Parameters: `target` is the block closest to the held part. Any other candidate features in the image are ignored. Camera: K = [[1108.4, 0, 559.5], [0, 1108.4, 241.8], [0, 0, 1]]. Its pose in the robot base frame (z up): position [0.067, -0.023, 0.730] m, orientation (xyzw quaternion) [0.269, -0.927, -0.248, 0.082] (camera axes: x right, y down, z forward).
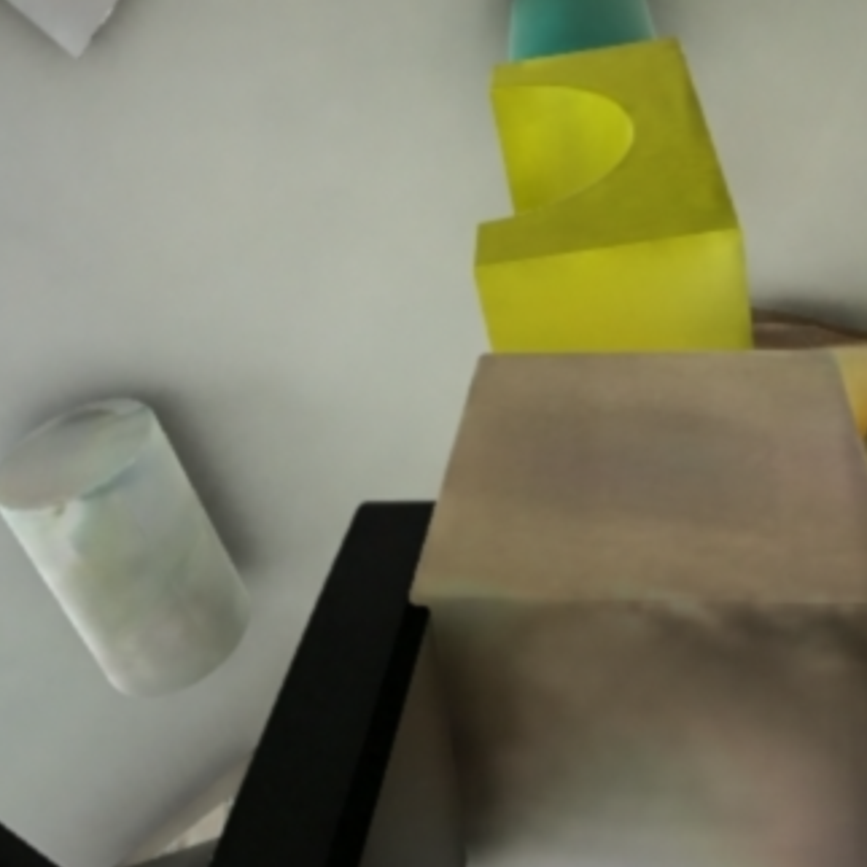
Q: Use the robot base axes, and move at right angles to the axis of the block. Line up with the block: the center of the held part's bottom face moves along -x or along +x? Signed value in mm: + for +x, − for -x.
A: -4.6
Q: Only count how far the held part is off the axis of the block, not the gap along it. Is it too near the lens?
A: Yes
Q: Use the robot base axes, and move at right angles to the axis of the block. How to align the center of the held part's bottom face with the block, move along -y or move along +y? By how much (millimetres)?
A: +y, 7.9 mm
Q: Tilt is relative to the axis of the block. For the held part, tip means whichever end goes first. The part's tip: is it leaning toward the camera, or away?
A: away
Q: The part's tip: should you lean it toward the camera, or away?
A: toward
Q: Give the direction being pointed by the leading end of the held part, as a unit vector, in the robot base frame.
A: [-0.14, 0.03, -0.99]
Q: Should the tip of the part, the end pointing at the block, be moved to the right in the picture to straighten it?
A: No
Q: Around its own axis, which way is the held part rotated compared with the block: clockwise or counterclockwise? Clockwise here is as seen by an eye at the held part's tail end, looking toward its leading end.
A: Clockwise
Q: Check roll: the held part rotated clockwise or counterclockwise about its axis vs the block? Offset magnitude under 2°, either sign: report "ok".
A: Clockwise
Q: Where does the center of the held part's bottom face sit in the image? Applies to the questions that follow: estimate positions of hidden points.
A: (658, 493)
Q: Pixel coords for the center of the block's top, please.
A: (624, 357)
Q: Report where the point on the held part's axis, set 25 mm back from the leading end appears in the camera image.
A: (658, 735)
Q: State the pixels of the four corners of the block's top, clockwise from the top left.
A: (470, 267), (744, 226), (762, 439), (518, 472)
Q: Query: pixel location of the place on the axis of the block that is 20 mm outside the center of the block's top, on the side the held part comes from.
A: (638, 478)
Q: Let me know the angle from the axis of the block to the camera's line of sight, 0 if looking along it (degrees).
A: 36°
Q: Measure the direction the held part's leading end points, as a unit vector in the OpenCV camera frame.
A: [0.08, -0.41, 0.91]
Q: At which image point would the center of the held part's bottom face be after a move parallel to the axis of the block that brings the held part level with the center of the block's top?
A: (630, 289)
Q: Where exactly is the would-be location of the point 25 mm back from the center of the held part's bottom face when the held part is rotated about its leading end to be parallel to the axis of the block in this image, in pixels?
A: (694, 762)
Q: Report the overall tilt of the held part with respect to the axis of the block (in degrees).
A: 8°
